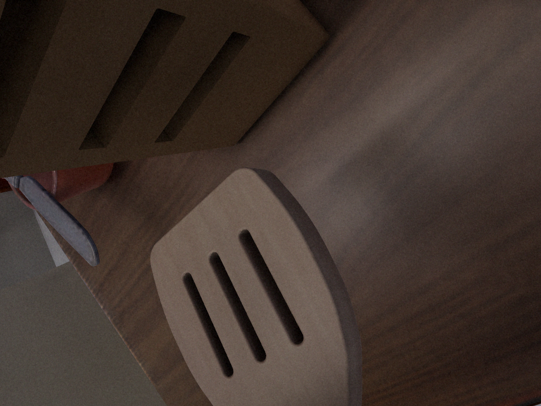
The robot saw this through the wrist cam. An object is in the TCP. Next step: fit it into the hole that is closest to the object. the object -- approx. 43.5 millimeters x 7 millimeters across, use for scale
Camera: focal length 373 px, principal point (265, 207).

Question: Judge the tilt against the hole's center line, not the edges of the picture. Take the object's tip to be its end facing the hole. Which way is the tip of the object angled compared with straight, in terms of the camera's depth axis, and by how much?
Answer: Away from the camera, 9°
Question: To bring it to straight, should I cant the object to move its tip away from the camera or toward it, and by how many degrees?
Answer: Tip toward the camera, 9°
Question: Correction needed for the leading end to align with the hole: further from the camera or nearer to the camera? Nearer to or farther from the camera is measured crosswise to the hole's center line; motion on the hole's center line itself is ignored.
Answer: further
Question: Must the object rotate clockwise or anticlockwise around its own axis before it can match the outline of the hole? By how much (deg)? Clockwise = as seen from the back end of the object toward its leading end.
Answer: anticlockwise, 3 degrees
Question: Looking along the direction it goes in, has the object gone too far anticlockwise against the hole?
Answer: No
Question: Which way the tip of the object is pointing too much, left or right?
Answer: It points too much to the right.
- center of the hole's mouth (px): (127, 89)
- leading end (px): (200, 210)
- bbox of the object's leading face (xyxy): [147, 161, 260, 250]
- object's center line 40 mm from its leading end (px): (280, 376)
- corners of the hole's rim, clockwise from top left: (157, 7), (186, 16), (106, 147), (78, 150)
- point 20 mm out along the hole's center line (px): (171, 150)
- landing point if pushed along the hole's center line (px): (116, 93)
